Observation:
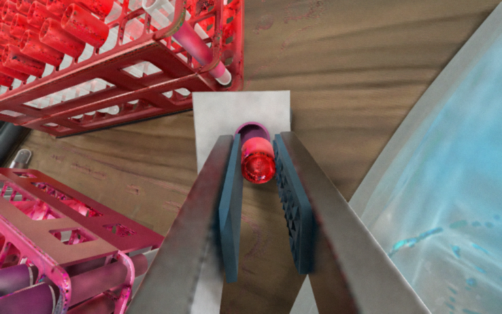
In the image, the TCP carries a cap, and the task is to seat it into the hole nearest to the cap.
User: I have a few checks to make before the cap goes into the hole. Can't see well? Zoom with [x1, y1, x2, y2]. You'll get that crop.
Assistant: [210, 90, 310, 190]
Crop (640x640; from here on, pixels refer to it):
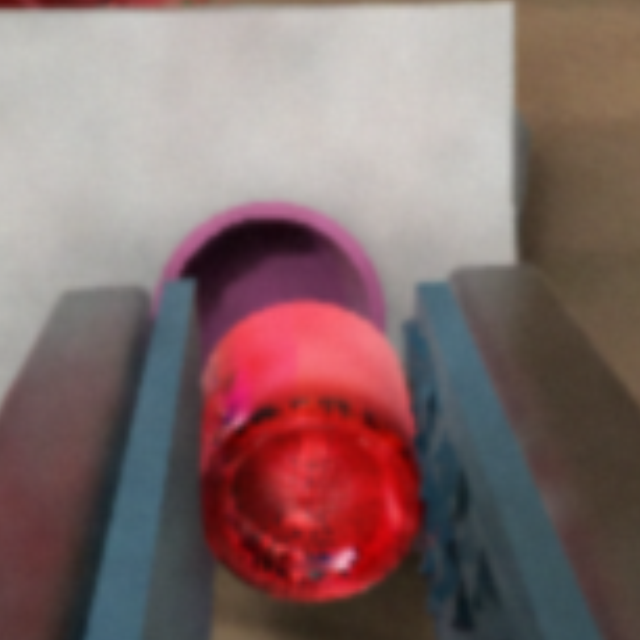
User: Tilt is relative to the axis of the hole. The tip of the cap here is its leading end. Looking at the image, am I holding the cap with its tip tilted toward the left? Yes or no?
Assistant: No
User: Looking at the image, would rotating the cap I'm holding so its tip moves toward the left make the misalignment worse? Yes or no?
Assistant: No
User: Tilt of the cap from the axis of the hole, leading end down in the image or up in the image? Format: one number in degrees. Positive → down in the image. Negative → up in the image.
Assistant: -16
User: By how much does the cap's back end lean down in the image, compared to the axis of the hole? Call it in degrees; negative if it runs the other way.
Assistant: 16
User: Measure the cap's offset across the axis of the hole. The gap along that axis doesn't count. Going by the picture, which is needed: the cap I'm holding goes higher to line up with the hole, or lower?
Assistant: higher
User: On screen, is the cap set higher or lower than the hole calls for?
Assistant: lower
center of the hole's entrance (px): [270, 321]
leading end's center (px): [303, 396]
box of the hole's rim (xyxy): [168, 217, 370, 422]
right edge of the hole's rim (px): [371, 320]
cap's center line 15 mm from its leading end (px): [310, 498]
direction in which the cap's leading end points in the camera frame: [-0.01, -0.43, 0.90]
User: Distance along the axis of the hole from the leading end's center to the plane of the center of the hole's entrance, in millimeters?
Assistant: Can't tell exactly from nearly end-on: roughly 7 to 19 mm. A side view would settle it.
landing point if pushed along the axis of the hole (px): [275, 372]
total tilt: 18°
